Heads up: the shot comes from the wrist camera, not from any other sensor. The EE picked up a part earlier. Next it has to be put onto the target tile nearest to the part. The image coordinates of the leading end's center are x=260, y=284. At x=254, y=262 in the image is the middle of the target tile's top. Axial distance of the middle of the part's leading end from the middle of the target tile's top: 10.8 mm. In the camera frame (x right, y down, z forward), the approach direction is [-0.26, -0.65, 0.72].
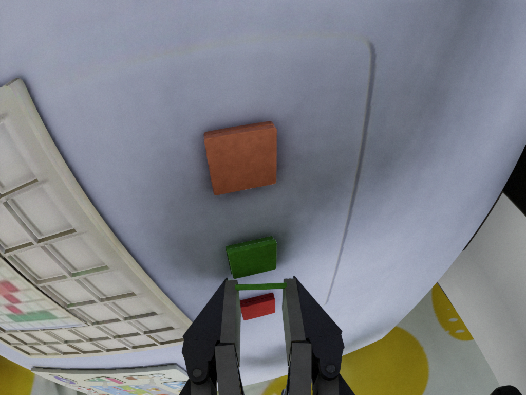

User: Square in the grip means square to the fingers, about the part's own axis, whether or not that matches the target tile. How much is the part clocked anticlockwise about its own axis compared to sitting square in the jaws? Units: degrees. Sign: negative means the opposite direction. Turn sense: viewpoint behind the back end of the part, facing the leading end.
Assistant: -1
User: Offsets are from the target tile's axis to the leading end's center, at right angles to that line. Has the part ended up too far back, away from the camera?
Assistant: Yes
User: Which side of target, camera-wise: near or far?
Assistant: Far.
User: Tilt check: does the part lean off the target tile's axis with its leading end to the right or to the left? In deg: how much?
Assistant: 15 deg right
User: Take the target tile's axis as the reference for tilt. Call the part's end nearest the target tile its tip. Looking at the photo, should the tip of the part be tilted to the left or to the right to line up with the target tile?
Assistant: To the left.
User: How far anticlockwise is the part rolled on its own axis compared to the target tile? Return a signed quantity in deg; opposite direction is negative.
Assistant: +1
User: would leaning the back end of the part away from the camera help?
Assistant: no
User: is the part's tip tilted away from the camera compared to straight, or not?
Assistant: no
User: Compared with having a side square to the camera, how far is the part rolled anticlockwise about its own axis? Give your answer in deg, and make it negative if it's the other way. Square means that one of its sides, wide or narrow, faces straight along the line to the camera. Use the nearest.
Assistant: -2
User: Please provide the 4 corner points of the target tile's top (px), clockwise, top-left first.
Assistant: x=227, y=253, x=277, y=242, x=276, y=269, x=233, y=279
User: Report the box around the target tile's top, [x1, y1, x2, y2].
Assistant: [227, 242, 277, 279]
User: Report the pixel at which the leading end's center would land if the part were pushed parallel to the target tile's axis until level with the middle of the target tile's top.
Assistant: x=255, y=267
